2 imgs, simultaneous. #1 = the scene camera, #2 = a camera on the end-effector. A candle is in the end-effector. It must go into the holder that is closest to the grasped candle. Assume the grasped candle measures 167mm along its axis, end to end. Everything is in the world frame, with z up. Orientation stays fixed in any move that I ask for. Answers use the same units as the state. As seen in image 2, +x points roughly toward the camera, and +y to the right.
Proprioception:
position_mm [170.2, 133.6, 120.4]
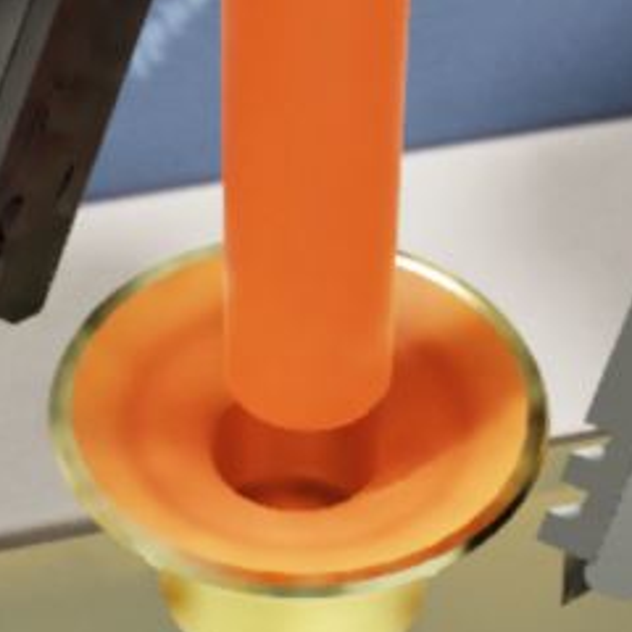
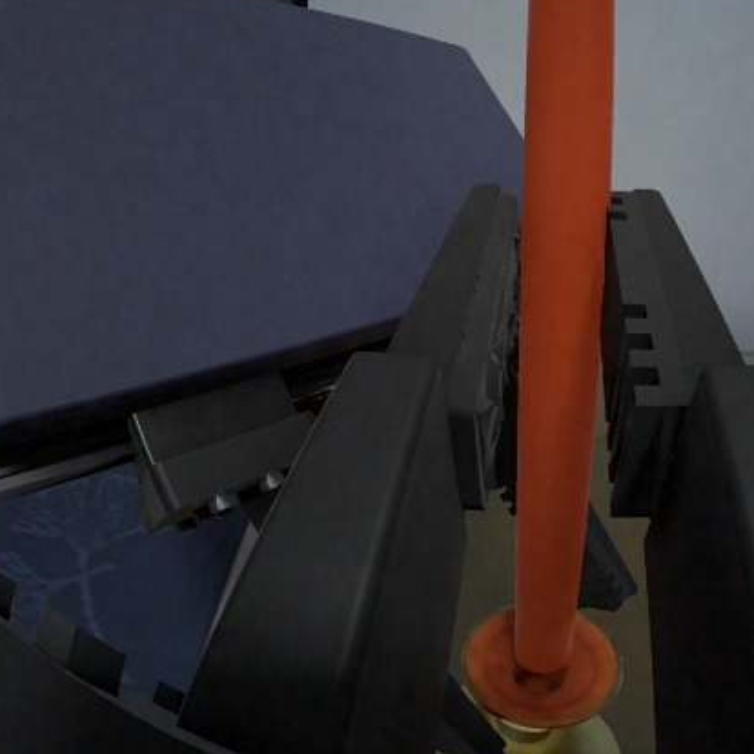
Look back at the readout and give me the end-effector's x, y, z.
[170.2, 133.6, 120.4]
